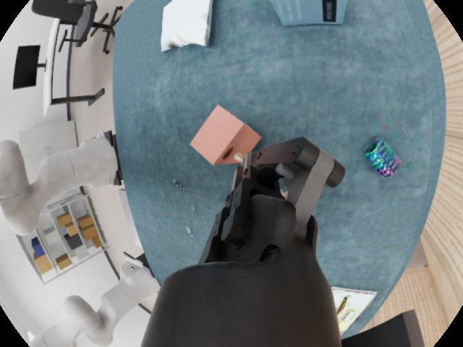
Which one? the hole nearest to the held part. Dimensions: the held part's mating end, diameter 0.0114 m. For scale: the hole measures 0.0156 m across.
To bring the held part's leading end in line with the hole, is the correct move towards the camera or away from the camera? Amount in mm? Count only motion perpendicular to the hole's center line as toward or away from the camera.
Unclear from this view: probably between 7.0 mm towards and 8.0 mm away. I'd look again from closer, or from another side.
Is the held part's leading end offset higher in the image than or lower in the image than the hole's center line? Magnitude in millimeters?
4.1 mm higher
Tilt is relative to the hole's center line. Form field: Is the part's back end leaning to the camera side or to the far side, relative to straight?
The back end leans 7° to the camera side.
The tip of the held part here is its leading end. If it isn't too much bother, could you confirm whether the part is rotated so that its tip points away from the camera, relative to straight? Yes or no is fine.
Yes
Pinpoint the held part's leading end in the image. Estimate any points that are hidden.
(235, 154)
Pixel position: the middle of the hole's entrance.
(228, 153)
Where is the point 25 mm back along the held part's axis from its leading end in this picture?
(254, 170)
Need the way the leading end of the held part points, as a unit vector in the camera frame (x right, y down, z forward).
[-0.72, -0.62, 0.32]
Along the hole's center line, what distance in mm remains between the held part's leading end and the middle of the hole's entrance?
7.1 mm
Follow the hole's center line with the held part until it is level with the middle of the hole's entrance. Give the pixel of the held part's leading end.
(230, 150)
